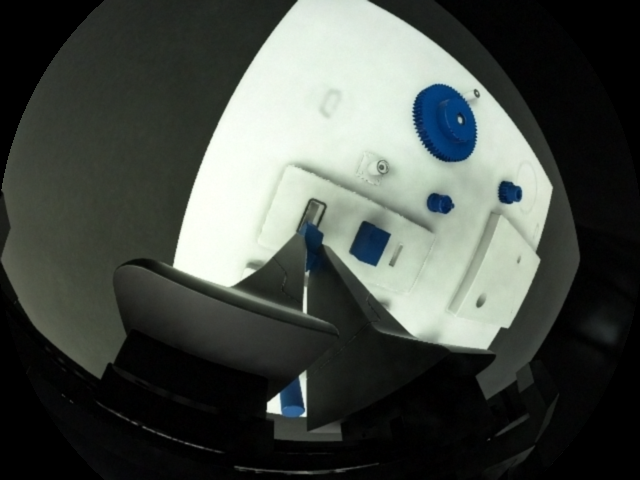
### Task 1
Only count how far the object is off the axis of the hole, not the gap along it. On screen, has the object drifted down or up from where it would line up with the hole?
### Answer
Down
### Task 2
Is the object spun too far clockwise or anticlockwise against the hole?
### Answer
clockwise
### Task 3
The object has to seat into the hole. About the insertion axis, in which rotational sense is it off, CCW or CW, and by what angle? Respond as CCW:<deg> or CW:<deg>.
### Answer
CW:12
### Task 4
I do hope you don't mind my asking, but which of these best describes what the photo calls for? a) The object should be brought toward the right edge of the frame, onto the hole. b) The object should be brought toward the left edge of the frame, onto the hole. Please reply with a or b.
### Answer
a
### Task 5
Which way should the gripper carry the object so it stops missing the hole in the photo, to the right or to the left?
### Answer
It should carry it to the right.
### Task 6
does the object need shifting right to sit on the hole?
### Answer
yes
